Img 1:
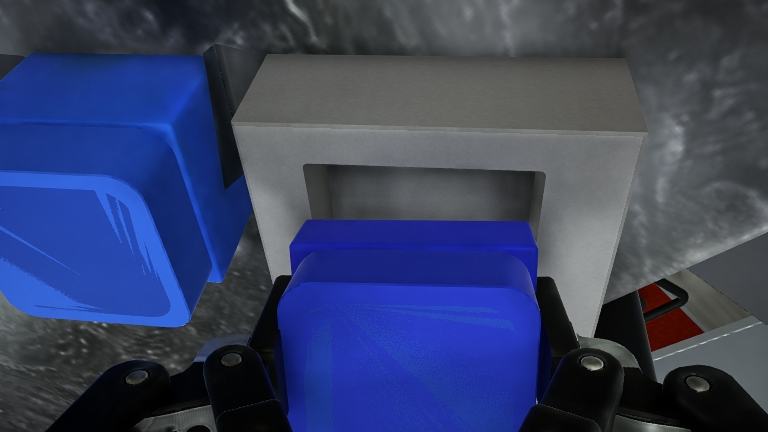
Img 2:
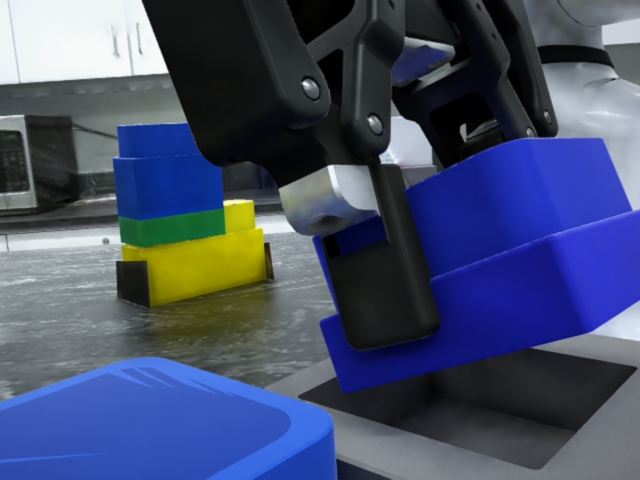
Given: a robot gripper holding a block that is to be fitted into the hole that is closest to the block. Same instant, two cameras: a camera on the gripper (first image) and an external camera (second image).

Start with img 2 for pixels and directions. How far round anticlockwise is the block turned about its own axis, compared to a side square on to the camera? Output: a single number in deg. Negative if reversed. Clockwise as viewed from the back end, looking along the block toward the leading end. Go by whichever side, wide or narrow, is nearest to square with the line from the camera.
-28
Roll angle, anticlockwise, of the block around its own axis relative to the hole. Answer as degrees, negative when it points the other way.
1
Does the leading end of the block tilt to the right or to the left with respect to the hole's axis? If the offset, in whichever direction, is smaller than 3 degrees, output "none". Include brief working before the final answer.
Leading end at (512, 333)
30 mm back along its center line: (468, 219)
If it were straight, that would be at (510, 212)
The difference has a component of 41.6 px to the left
At about 4.24 px/mm, that's 41.6 / 4.24 = 9.8 mm
Its back end leans asin(9.8 / 30) = 19° that way, so its leading end points to the right
Answer: right
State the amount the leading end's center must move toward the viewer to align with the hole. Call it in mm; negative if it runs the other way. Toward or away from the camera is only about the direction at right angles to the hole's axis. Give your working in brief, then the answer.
Img 2: leading end at (512, 333), hole at (469, 381)
Img 1: leading end at (416, 320), hole at (423, 253)
Let g be the gap along the axis, d the offset away from img 2's camera, and s the offset to the right in img 2
s ≈ 10.8 mm
In img 2 it looks 11.7 mm out along the axis: 0.93 g + 0.38 d - 0.01 s = 11.7
In img 1 it looks 0.3 mm across the axis (right is positive): 0.84 d + 0.54 s = 0.3
Solving: g = 15.4 mm, d = -6.6 mm
Answer: -6.6
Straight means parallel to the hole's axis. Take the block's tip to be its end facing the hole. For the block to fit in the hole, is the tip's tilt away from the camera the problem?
No
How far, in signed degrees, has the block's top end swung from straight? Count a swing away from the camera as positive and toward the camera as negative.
+13°
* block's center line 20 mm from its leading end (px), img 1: (412, 357)
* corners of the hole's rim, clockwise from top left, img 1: (301, 163), (546, 171), (523, 328), (329, 315)
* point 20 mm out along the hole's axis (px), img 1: (417, 304)
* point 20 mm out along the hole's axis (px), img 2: (467, 308)
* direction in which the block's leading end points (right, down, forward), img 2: [0.32, 0.94, -0.13]
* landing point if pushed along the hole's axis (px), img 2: (513, 393)
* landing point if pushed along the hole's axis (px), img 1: (420, 281)
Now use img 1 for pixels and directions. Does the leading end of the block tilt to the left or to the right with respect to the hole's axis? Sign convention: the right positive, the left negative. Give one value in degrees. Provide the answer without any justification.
0
